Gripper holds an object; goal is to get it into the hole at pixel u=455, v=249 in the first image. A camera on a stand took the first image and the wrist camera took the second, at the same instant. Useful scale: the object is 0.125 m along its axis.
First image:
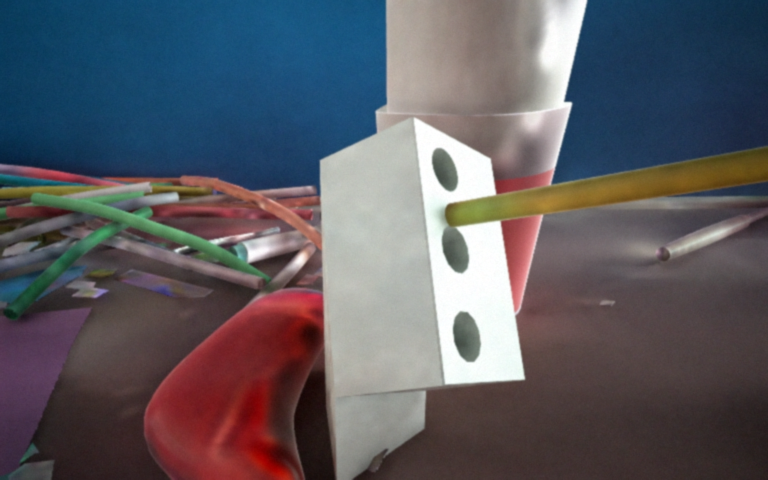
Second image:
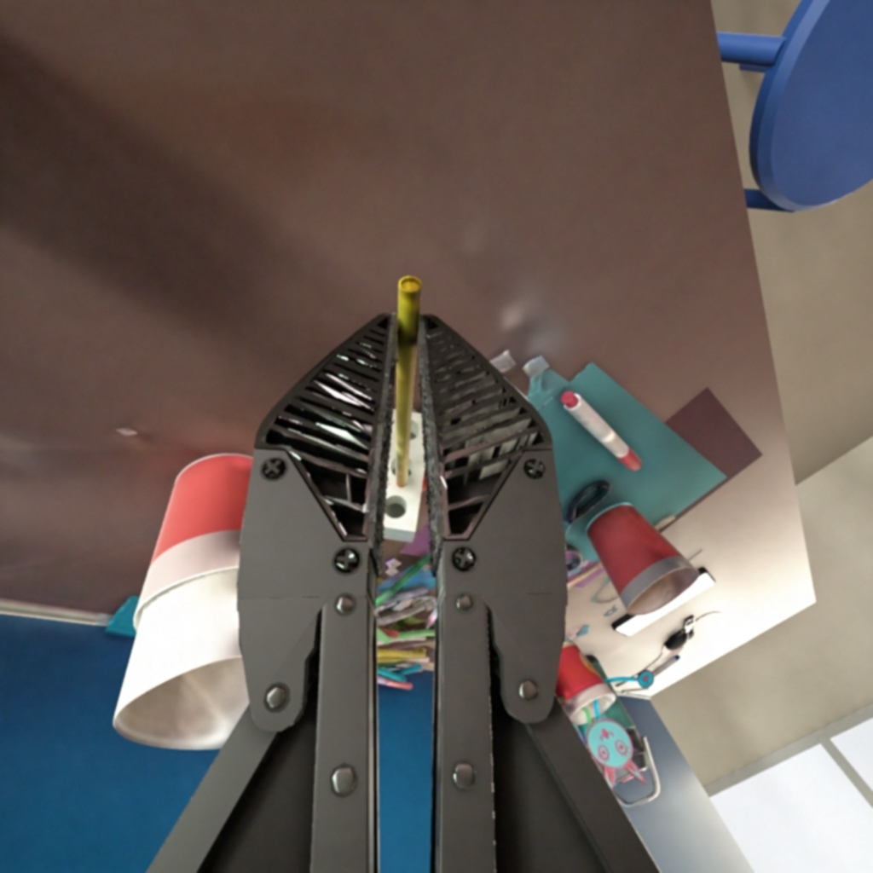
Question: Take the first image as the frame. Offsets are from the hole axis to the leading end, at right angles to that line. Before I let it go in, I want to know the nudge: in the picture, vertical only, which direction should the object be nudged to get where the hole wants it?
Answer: Down
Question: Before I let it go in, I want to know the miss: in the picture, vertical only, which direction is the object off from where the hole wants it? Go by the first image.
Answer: Up
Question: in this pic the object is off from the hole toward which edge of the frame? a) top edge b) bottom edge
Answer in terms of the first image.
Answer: a
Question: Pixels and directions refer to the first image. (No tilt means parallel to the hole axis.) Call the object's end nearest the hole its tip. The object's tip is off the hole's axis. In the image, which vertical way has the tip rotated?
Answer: Up
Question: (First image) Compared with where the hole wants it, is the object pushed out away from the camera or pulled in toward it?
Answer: Pushed out
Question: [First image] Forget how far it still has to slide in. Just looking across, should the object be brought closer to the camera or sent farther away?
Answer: closer
